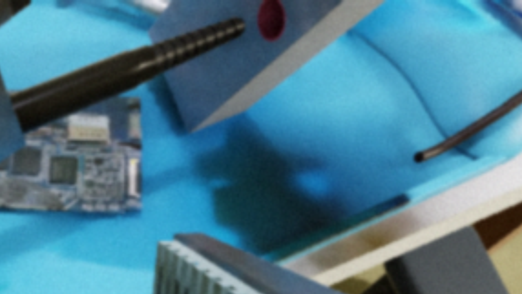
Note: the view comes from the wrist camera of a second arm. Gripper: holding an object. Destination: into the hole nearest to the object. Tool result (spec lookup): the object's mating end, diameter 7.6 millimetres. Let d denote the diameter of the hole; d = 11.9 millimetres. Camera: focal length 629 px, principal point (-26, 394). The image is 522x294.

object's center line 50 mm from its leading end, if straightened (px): (110, 75)
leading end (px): (240, 25)
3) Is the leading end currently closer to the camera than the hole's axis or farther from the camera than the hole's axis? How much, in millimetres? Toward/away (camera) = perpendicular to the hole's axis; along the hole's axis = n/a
farther, 6.9 mm
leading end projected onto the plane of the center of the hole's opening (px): (256, 19)
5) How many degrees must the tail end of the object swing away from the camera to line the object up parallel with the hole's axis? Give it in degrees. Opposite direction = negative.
0
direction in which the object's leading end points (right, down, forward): [0.90, -0.42, 0.13]
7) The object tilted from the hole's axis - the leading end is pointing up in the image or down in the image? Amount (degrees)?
up, 1 degree
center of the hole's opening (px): (271, 19)
